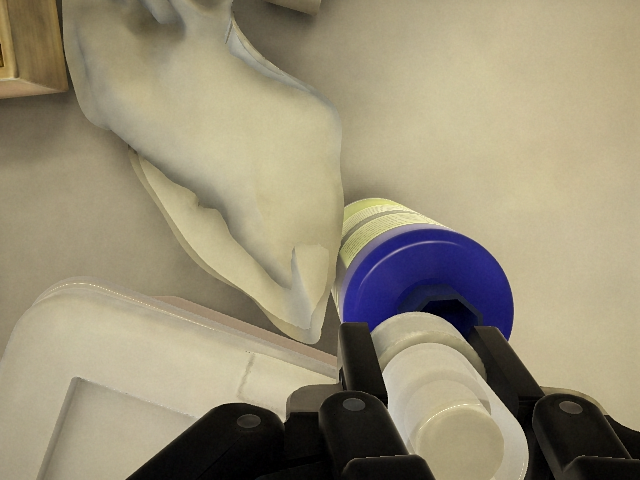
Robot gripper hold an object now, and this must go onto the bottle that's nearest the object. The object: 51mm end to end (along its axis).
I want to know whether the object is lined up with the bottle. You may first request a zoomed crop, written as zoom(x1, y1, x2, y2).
zoom(240, 190, 530, 480)
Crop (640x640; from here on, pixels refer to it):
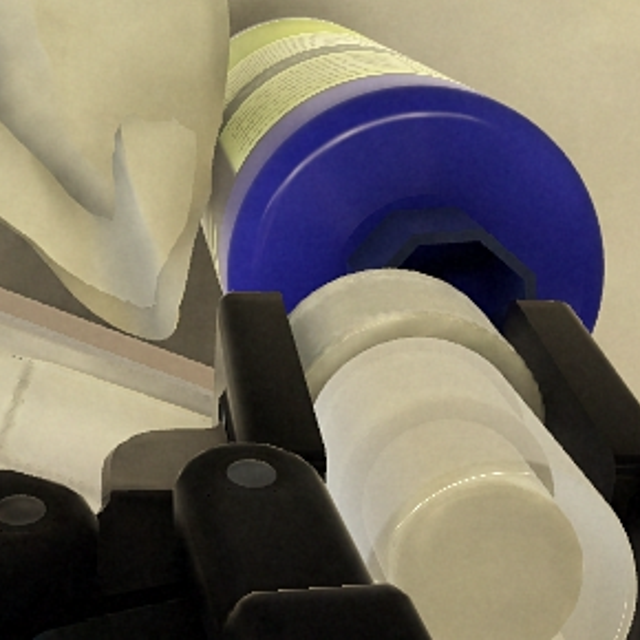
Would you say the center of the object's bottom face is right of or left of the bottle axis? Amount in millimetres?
10.9 mm left
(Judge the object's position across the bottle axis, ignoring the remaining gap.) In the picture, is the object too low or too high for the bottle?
It's too low in the picture.
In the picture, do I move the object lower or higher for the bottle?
Move it higher in the picture.
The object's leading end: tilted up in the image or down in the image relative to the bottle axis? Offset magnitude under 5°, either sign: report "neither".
neither
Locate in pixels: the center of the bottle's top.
[452, 315]
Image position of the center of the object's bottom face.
[383, 390]
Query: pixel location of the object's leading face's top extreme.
[386, 267]
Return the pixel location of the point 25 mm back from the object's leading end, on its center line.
[432, 474]
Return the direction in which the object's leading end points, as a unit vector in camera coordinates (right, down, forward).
[-0.05, -0.13, 0.99]
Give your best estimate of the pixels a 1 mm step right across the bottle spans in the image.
8.3
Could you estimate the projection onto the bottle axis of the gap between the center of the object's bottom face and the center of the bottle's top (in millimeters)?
14.7
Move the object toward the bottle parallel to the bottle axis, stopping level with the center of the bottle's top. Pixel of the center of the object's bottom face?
[361, 353]
